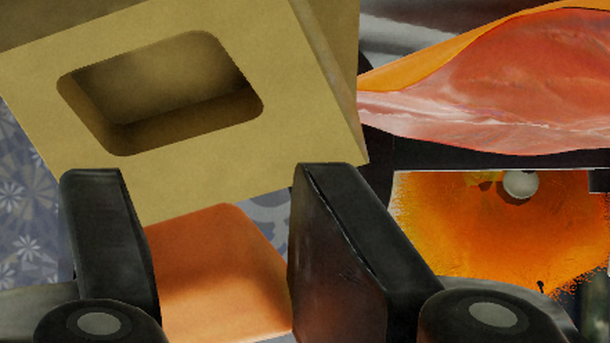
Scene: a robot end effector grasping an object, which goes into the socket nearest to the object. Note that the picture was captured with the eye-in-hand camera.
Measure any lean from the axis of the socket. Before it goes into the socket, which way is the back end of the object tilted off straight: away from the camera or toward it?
The back end is tilted 3° away from the camera.
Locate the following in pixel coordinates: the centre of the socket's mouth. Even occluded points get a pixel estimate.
(159, 96)
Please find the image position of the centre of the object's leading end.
(187, 248)
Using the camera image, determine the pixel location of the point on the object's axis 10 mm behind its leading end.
(193, 311)
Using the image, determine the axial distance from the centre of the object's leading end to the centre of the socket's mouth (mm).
29.7 mm
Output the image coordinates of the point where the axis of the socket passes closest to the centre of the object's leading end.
(170, 249)
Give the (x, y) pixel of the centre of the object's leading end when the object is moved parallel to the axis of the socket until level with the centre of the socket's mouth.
(174, 95)
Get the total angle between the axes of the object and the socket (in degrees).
3 degrees
